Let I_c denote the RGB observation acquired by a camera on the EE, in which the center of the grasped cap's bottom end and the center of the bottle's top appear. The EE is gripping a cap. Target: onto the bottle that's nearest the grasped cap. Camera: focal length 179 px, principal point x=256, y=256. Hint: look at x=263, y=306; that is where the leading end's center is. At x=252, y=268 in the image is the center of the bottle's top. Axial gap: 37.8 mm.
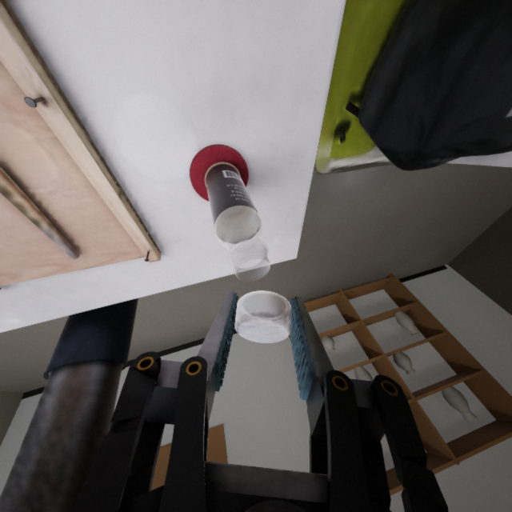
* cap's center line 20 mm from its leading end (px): x=262, y=331
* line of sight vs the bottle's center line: 54°
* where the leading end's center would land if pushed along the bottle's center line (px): x=251, y=269
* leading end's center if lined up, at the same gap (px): x=265, y=305
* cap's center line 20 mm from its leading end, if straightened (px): x=272, y=331
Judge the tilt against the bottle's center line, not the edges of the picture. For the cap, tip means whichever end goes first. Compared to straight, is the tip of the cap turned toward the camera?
No
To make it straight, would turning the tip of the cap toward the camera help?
Yes
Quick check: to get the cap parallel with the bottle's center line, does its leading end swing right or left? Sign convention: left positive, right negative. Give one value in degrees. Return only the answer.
19
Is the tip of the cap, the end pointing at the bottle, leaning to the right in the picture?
Yes
